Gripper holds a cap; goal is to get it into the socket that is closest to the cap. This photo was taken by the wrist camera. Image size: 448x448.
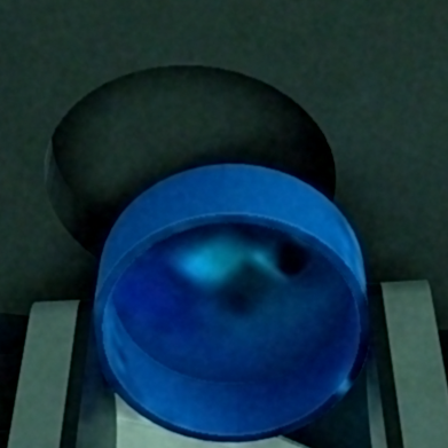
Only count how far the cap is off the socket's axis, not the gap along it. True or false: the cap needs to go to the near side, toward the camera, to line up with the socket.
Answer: True
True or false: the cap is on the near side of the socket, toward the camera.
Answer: False
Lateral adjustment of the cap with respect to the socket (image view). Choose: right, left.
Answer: Left
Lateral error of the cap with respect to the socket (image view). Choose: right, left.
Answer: Right
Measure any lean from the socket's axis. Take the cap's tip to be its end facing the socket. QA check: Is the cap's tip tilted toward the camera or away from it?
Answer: The tip is tilted 12° away from the camera.
